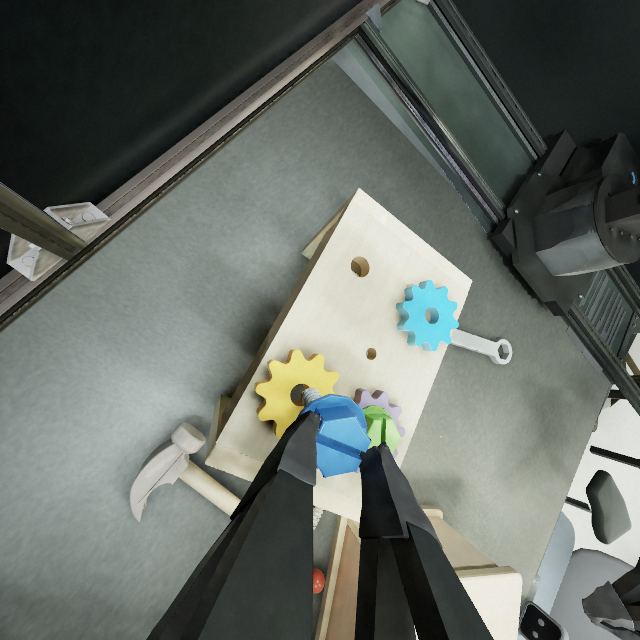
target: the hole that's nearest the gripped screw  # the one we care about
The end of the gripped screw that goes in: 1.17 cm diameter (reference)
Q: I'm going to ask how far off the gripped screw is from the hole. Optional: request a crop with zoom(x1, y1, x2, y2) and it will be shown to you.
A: zoom(260, 350, 360, 450)
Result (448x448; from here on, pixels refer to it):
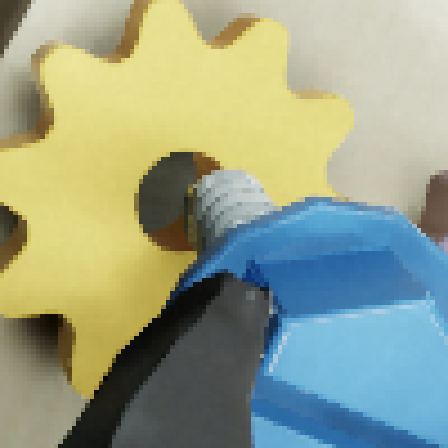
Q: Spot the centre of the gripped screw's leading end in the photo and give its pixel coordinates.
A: (221, 208)
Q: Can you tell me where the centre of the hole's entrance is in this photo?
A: (184, 201)
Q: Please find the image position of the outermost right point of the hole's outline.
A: (231, 197)
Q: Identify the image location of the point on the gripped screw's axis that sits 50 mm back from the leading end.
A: (335, 398)
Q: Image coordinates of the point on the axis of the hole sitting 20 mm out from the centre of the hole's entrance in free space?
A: (231, 235)
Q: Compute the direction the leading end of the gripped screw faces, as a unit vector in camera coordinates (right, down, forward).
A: [-0.26, -0.08, 0.96]
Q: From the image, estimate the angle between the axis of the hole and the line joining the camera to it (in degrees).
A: 20.2°
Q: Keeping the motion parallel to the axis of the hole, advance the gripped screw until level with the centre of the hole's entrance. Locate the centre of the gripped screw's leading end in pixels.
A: (217, 206)
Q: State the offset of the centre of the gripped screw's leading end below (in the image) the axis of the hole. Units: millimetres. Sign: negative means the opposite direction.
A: 1
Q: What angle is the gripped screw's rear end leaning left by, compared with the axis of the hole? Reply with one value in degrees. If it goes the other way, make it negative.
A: 5.5
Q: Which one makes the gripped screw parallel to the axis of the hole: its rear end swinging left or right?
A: Right
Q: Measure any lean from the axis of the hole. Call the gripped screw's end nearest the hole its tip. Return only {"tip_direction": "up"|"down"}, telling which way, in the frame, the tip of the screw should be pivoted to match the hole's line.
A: {"tip_direction": "down"}
